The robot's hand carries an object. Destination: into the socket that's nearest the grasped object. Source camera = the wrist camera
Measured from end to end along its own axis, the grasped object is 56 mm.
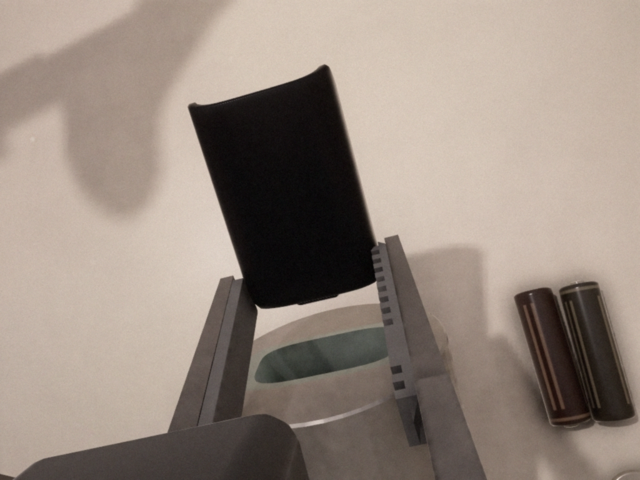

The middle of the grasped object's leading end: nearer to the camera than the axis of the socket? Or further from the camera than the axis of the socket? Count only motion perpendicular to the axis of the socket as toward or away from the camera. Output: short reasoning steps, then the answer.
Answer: Leading end at (320, 293), socket at (325, 353)
Gap along the axis ≈ 16.1 mm
Pushed straight in, it lands at (335, 346)
Its miss has a component of 3.9 px further from the camera
Scale that way ≈ 1.53 px/mm
Offset = 3.9 / 1.53 = 2.5 mm
=> further

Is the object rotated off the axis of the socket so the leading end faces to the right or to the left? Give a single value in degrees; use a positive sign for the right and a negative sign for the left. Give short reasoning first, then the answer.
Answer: Leading end at (320, 293)
50 mm back along its center line: (266, 108)
If it were straight, that would be at (267, 108)
The difference has a component of 0.9 px to the left
At about 4.04 px/mm, that's 0.9 / 4.04 = 0.2 mm
Its tail end leans asin(0.2 / 50) = 0° that way
=> 0

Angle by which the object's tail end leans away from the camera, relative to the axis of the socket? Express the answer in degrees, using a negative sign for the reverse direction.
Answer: 0

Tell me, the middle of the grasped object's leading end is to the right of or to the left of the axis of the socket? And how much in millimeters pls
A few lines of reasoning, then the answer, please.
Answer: Leading end at (320, 293), socket at (325, 353)
Gap along the axis ≈ 16.1 mm
Pushed straight in, it lands at (335, 346)
Its miss has a component of 11.9 px to the right
Scale that way ≈ 3.68 px/mm
Offset = 11.9 / 3.68 = 3.2 mm
=> right, 3.2 mm
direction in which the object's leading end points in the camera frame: [0.27, 0.93, 0.24]
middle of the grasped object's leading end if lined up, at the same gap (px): (309, 299)
